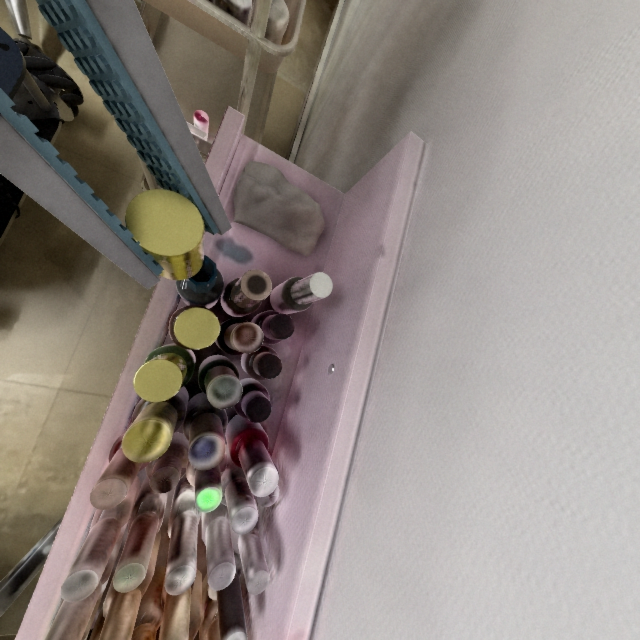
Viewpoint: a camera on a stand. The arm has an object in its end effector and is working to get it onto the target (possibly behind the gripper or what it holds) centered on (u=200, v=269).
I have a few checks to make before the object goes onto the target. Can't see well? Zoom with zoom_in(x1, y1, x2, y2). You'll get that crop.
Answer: zoom_in(130, 200, 260, 330)
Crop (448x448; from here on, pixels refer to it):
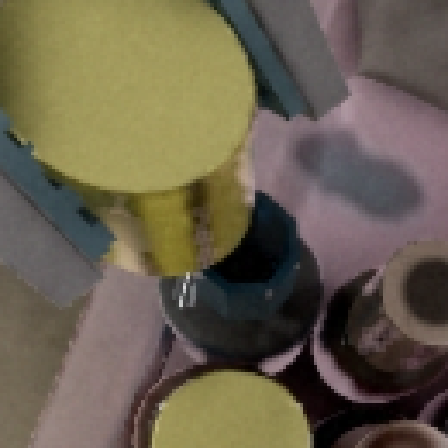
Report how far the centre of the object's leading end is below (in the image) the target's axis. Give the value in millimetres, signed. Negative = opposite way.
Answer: -0.1
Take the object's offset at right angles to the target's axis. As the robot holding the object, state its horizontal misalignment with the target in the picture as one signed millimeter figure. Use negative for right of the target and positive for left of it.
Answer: +9.4 mm
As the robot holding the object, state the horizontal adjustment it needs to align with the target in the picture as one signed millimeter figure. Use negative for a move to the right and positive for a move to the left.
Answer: -9.4 mm
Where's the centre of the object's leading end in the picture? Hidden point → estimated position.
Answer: (159, 192)
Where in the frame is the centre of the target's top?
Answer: (244, 240)
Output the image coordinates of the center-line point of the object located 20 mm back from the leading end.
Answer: (143, 135)
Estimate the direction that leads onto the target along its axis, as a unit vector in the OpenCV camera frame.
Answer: [-0.42, 0.04, 0.91]
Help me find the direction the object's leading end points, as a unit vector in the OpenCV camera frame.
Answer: [-0.42, 0.06, 0.91]
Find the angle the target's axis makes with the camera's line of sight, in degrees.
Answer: 12.5
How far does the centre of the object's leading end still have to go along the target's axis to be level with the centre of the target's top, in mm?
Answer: Hard to tell when looking along the axis: probably 17 to 33 mm. A look from the side would help.
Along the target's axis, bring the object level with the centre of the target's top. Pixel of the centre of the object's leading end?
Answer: (172, 233)
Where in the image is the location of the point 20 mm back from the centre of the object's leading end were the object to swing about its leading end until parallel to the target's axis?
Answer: (142, 139)
